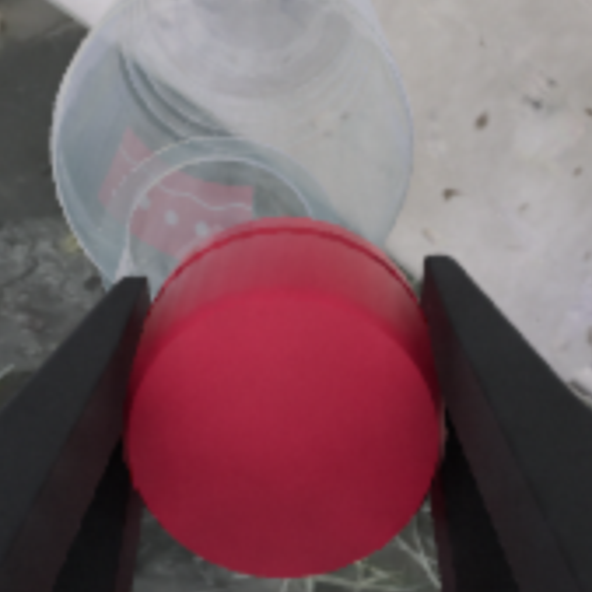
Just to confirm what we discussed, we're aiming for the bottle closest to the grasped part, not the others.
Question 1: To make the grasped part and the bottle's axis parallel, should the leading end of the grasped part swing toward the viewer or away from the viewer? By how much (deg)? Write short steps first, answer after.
Leading end at (286, 349)
10 mm back along its center line: (284, 398)
If it were straight, that would be at (286, 403)
The difference has a component of 5.2 px toward the viewer
At about 8.52 px/mm, that's 5.2 / 8.52 = 0.6 mm
Its rear end leans asin(0.6 / 10) = 3° that way, so its leading end points away from the viewer
Answer: Toward, 3°
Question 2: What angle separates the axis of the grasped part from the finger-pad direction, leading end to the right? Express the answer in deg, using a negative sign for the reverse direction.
0
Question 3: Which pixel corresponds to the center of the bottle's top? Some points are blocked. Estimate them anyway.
(213, 316)
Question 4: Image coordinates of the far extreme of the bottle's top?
(209, 409)
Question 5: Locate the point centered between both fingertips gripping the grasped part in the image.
(285, 306)
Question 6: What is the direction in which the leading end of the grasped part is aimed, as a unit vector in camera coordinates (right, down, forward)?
[0.00, -0.20, 0.98]
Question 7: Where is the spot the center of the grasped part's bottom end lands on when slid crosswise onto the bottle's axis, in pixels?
(209, 349)
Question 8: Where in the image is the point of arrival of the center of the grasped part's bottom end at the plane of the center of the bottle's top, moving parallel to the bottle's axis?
(285, 317)
